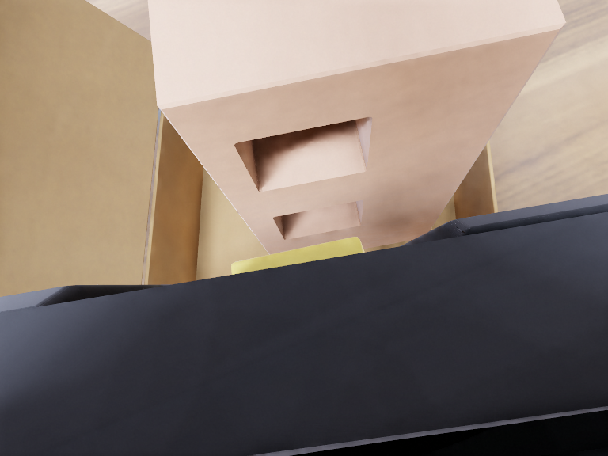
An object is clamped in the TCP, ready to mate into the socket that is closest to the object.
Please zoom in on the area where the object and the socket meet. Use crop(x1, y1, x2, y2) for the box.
crop(140, 80, 470, 410)
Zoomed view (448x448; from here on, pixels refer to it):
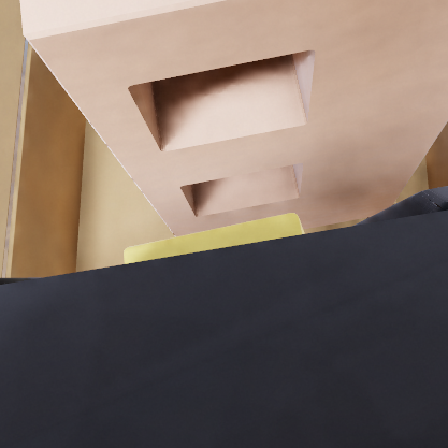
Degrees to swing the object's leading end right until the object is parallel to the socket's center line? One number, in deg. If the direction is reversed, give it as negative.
-1.2
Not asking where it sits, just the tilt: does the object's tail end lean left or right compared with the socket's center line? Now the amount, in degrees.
Left, 1.2°
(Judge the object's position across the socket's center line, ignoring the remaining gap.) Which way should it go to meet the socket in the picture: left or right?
Right
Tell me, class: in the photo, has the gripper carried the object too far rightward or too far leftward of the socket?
It has carried it too far leftward.
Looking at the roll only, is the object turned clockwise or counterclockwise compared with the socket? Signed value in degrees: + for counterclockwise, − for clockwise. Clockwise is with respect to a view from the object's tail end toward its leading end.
7.1
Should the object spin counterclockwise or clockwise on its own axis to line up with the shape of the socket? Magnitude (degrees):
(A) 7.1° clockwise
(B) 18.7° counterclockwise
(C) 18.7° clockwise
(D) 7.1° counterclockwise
A
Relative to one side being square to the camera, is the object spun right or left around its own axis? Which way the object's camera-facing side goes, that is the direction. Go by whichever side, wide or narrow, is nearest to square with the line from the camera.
Left
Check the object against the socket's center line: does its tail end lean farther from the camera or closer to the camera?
Closer
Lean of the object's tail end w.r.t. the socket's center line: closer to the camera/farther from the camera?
Closer
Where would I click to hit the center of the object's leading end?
(226, 252)
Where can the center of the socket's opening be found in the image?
(228, 107)
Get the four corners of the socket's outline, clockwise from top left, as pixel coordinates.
(126, 86), (315, 48), (307, 124), (161, 152)
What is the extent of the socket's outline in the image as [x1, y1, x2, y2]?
[126, 48, 315, 152]
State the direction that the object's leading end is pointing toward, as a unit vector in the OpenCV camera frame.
[-0.14, -0.92, 0.37]
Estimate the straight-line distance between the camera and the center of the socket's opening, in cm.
12.3 cm
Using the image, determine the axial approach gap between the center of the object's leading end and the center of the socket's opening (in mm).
28.2 mm
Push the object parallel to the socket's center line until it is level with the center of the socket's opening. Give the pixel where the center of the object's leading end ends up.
(202, 112)
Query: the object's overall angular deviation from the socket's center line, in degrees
5.3°
